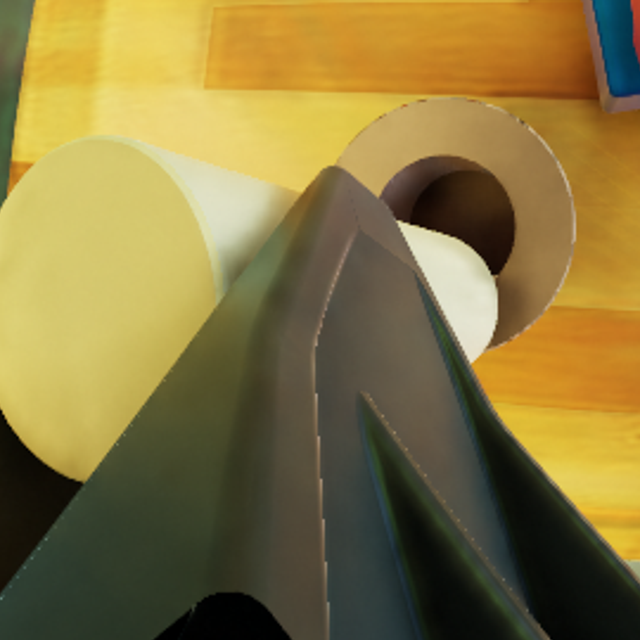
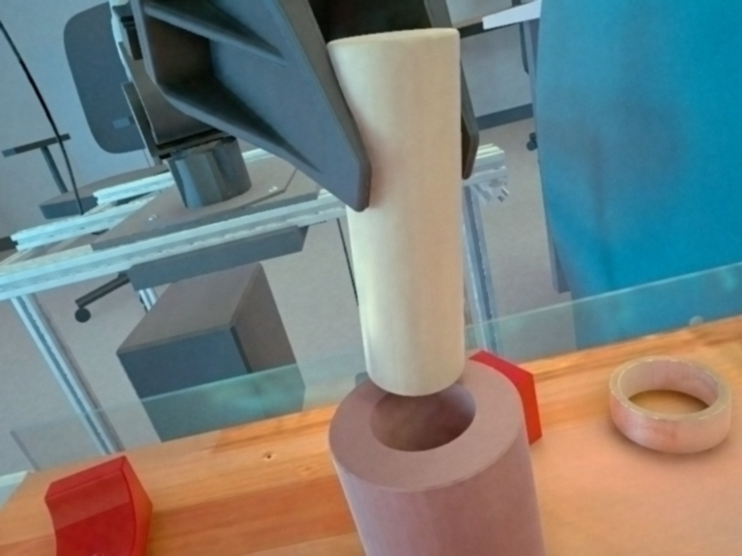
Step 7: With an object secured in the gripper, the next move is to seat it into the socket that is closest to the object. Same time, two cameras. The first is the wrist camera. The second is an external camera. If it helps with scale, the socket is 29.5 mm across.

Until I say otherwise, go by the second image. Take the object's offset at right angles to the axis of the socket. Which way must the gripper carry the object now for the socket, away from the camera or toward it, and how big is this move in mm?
Toward the camera, 15 mm.
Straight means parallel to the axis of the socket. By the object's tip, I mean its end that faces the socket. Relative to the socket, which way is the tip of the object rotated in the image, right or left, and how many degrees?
Left, 7.8 degrees
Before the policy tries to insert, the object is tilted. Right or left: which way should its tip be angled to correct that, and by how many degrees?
Right, 7.8 degrees
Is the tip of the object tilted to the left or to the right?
The tip is tilted to the left.
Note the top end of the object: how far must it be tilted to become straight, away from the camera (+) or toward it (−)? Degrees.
5.2°
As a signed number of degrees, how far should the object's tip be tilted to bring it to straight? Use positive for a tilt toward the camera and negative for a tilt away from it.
+5.2°
